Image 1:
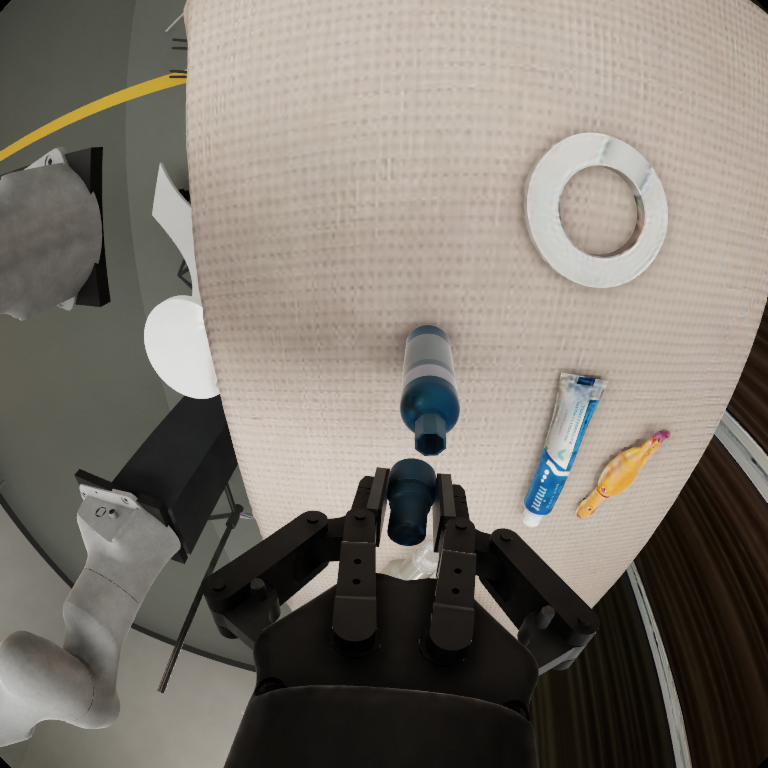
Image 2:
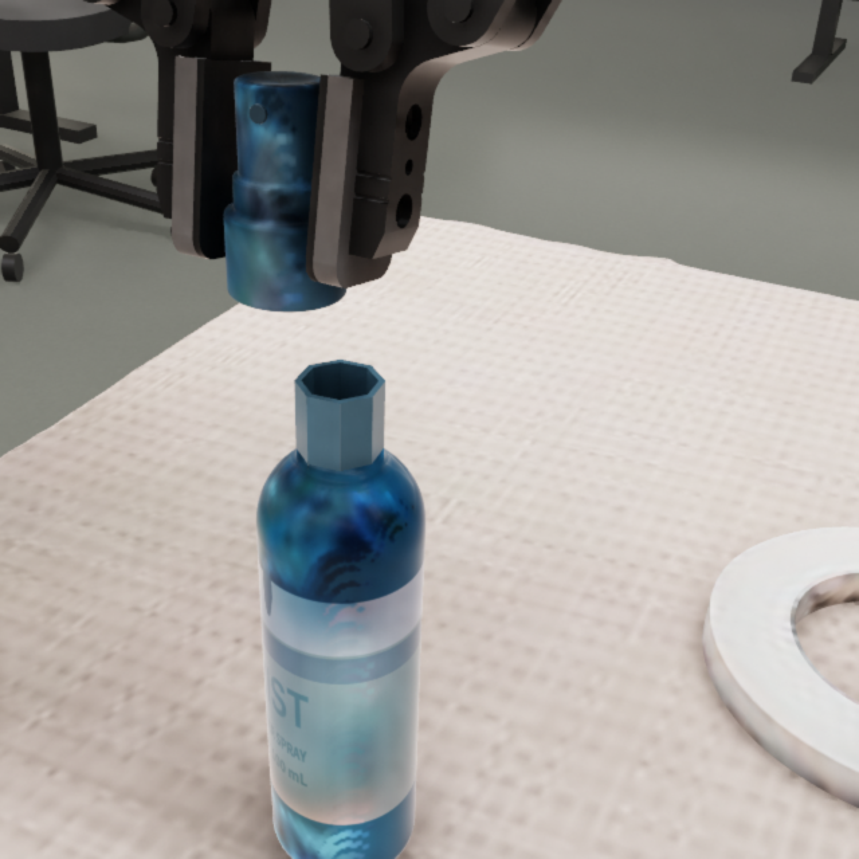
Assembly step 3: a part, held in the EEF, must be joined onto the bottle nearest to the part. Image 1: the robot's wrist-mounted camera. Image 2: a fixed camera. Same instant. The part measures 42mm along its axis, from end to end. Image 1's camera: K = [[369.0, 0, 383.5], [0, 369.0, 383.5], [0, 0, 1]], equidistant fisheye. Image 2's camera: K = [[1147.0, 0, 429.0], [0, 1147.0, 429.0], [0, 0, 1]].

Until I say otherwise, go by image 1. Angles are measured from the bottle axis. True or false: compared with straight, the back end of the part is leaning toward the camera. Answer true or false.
true
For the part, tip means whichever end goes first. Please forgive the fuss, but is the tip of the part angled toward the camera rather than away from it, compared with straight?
No
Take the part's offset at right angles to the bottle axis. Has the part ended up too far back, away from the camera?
Yes
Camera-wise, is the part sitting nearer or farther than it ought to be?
farther
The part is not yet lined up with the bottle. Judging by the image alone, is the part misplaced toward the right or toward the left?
Toward the left
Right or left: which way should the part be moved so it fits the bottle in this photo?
right
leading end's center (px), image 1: (413, 475)
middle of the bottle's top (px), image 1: (430, 444)
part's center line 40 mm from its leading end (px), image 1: (408, 533)
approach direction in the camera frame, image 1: [0.09, -0.51, 0.86]
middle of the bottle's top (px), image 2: (340, 379)
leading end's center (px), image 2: (287, 292)
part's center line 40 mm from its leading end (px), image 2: (283, 88)
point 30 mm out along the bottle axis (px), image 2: (339, 245)
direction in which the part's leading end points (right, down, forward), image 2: [-0.04, 0.89, 0.46]
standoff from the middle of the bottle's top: 20 mm
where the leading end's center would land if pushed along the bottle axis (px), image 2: (290, 380)
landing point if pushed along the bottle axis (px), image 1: (414, 450)
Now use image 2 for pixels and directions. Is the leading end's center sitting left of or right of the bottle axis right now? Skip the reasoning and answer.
left
